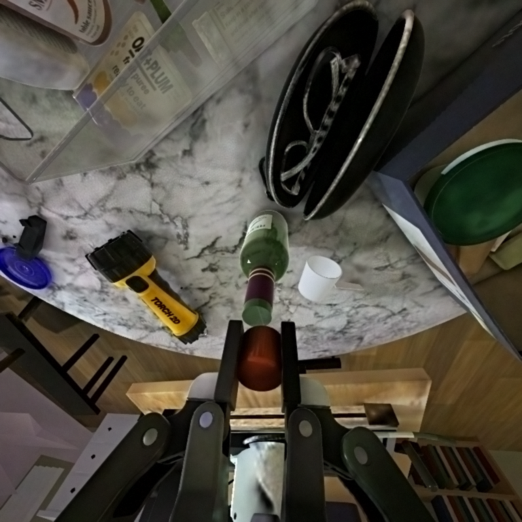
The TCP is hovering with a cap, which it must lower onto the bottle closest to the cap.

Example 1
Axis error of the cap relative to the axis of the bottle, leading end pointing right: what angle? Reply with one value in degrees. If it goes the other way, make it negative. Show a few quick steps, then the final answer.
Leading end at (262, 341)
20 mm back along its center line: (260, 372)
If it were straight, that would be at (259, 376)
The difference has a component of 0.4 px right
At about 2.05 px/mm, that's 0.4 / 2.05 = 0.2 mm
Its rear end leans asin(0.2 / 20) = 1° that way, so its leading end points left
=> -1
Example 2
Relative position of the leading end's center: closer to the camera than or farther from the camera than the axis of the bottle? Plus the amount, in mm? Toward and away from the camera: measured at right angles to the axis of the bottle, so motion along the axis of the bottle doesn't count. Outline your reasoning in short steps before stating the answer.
Leading end at (262, 341), bottle at (256, 317)
Gap along the axis ≈ 22.6 mm
Pushed straight on, it lands at (264, 312)
Its miss has a component of 5.2 px closer to the camera
Scale that way ≈ 1.05 px/mm
Offset = 5.2 / 1.05 = 5.0 mm
=> Closer, 5.0 mm
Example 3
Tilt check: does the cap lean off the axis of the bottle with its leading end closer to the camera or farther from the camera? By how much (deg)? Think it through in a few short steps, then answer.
If it were straight, the cap would be seen about 53° from end-on
It's seen about 44° from end-on
Its rear end leans 53 - 44 = 9° closer to the camera, so its leading end points farther from the camera
=> Farther, 9°
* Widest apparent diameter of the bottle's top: 30 px
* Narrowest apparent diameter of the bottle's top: 21 px
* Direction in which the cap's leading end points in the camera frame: [0.06, -0.38, 0.92]
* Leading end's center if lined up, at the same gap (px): (252, 346)
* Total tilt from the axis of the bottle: 8°
